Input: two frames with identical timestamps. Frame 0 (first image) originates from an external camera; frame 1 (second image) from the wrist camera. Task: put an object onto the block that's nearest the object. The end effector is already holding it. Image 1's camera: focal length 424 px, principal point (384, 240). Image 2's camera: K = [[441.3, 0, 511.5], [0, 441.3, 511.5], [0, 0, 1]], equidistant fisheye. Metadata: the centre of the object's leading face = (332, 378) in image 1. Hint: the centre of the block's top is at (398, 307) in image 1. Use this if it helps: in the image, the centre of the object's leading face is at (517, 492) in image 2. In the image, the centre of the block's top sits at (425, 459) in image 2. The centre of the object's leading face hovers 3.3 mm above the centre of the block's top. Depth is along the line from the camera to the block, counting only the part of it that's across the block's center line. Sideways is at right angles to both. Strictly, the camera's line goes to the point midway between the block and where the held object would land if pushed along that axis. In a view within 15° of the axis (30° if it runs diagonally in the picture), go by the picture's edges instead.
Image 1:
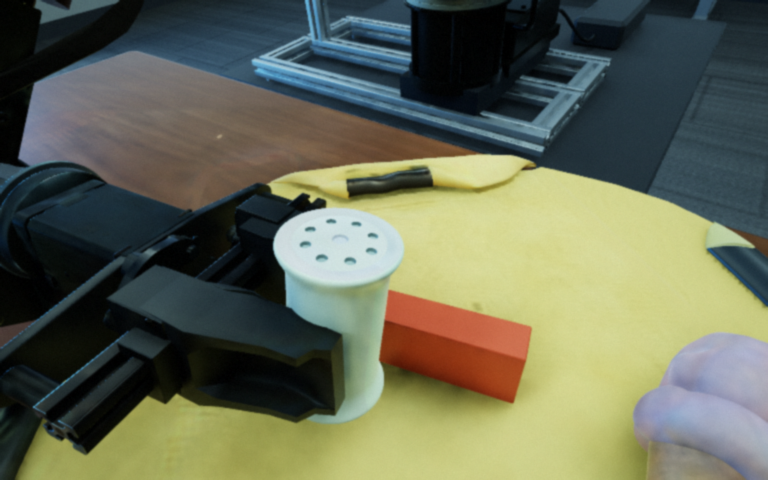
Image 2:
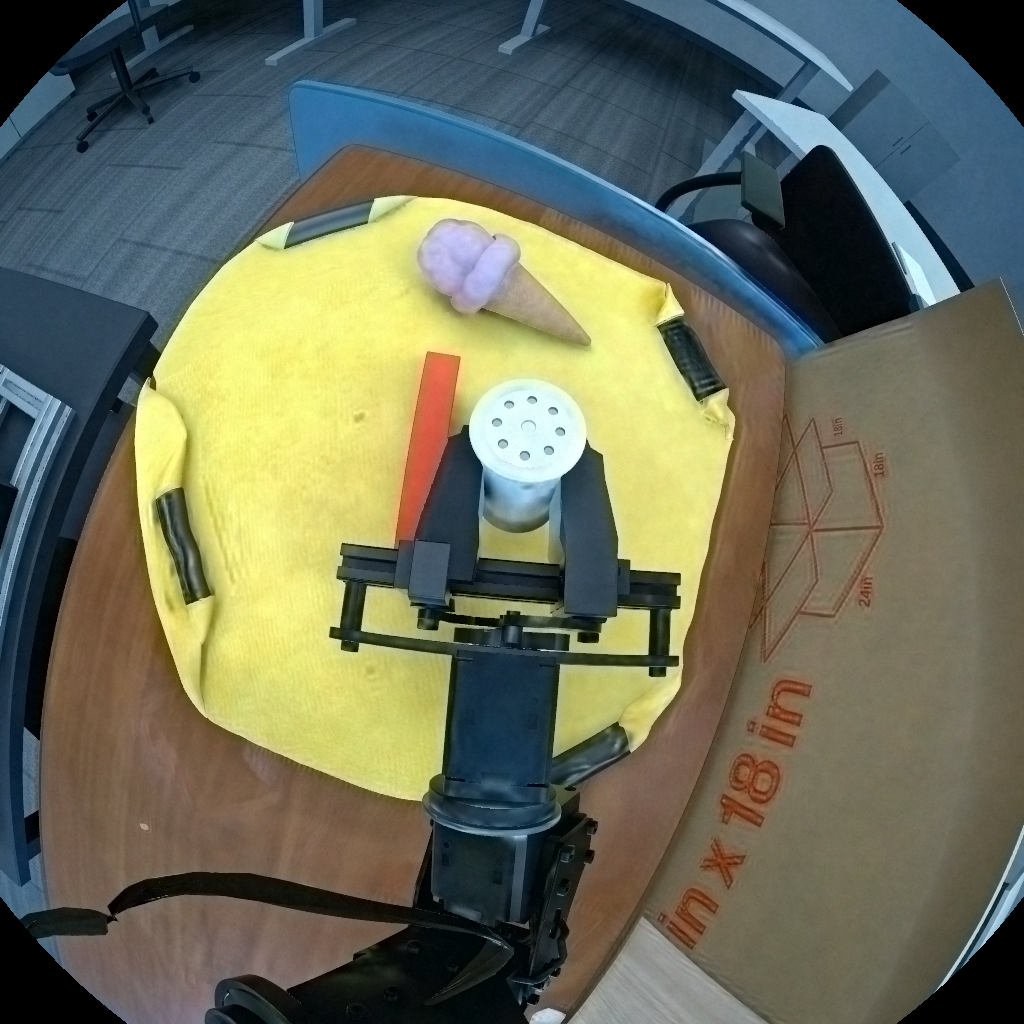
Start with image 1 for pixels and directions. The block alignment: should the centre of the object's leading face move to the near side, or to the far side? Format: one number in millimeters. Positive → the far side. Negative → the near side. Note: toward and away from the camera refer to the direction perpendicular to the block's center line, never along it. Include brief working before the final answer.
Image 1: leading end at (332, 378), block at (398, 307)
Image 2: leading end at (517, 492), block at (425, 459)
Let g be the gap along the axis, d the offset away from image 1's camera, and s the offset to the right in image 1
s ≈ -24.0 mm
In image 1 it looks -19.4 mm out along the axis: 0.62 g + 0.78 d + 0.1 s = -19.4
In image 2 it looks 33.1 mm across the axis (right is positive): -0.87 d - 0.5 s = 33.1
Solving: g = 3.1 mm, d = -24.3 mm
Answer: 24.3
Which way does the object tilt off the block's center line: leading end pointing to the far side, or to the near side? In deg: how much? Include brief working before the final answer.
Leading end at (332, 378)
30 mm back along its center line: (336, 303)
If it were straight, that would be at (314, 315)
The difference has a component of 10.4 px to the far side
At about 3.16 px/mm, that's 10.4 / 3.16 = 3.3 mm
Its upper end leans asin(3.3 / 30) = 6° that way, so its leading end points to the near side
Answer: near side, 6 deg
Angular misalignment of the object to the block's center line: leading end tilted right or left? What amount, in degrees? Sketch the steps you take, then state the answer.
Leading end at (332, 378)
30 mm back along its center line: (336, 303)
If it were straight, that would be at (314, 315)
The difference has a component of 22.7 px right
At about 4.06 px/mm, that's 22.7 / 4.06 = 5.6 mm
Its upper end leans asin(5.6 / 30) = 11° that way, so its leading end points left
Answer: left, 11 deg
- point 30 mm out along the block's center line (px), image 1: (394, 243)
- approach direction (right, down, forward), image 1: [0.07, 0.73, 0.68]
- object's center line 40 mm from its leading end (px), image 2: (525, 443)
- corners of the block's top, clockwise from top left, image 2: (426, 349), (461, 355), (429, 585), (389, 580)
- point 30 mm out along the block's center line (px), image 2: (429, 430)
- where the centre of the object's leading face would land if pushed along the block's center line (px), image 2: (515, 494)
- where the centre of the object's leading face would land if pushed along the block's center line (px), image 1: (334, 384)
